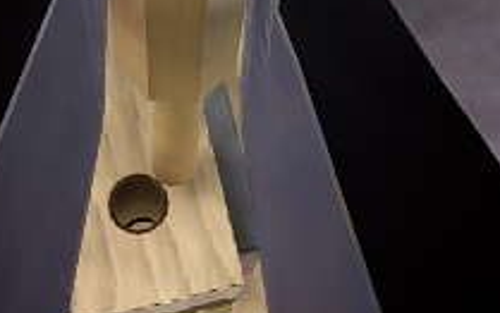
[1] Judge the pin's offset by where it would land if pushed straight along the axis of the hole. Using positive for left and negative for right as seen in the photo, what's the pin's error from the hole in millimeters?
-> -4.4 mm
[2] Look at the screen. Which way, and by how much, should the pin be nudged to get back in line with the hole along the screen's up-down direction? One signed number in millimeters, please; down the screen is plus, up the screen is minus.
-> +4.6 mm
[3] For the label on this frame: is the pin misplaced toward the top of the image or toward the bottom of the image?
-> Top
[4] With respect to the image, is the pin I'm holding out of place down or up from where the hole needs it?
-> up
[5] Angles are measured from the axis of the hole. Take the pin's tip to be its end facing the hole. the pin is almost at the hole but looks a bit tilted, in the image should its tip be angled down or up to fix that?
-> its tip should be angled up.
